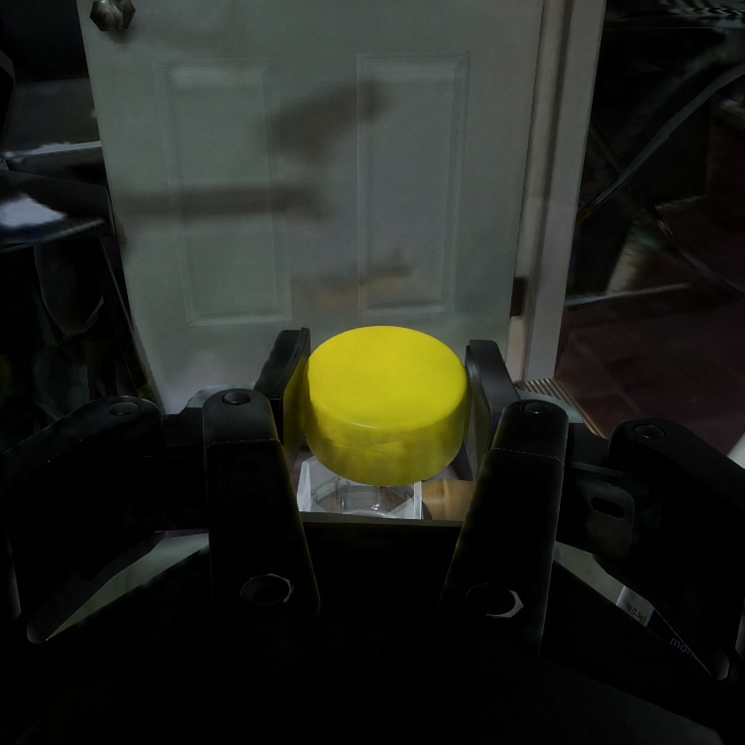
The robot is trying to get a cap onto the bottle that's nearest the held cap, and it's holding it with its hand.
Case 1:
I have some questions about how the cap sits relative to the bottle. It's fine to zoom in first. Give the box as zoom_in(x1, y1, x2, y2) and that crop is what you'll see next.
zoom_in(230, 330, 540, 640)
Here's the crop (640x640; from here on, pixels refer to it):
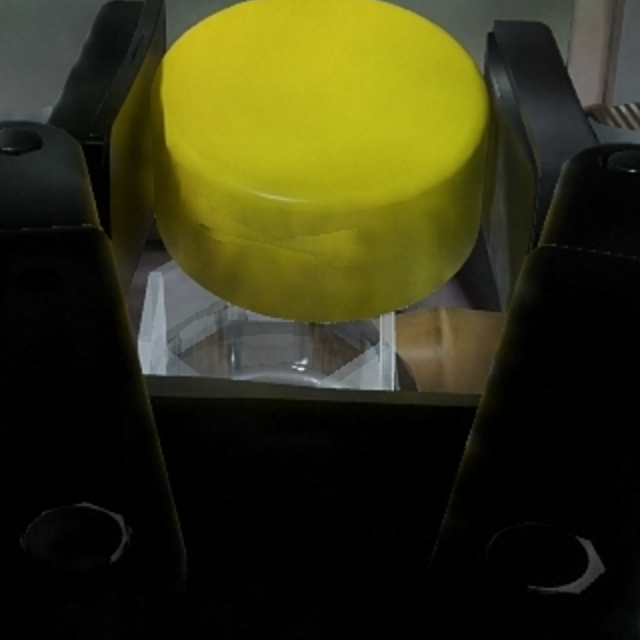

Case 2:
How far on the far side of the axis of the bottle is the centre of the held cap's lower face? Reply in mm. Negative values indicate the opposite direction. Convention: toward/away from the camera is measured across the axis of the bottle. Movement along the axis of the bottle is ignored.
+3.2

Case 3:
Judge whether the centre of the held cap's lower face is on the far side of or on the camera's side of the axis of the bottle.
far side

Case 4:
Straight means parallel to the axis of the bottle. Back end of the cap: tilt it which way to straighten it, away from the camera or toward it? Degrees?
Away from the camera, 6°

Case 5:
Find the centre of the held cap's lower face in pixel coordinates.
(317, 205)

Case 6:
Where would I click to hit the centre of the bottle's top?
(268, 306)

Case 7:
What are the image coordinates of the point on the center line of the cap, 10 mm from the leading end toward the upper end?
(319, 133)

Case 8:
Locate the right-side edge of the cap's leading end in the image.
(480, 206)

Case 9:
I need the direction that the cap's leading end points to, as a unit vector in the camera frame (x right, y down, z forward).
[-0.01, 0.78, 0.63]

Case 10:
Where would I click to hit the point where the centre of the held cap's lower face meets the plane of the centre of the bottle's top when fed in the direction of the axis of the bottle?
(316, 287)

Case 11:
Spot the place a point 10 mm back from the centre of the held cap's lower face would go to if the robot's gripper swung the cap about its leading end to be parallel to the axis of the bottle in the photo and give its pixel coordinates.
(318, 127)
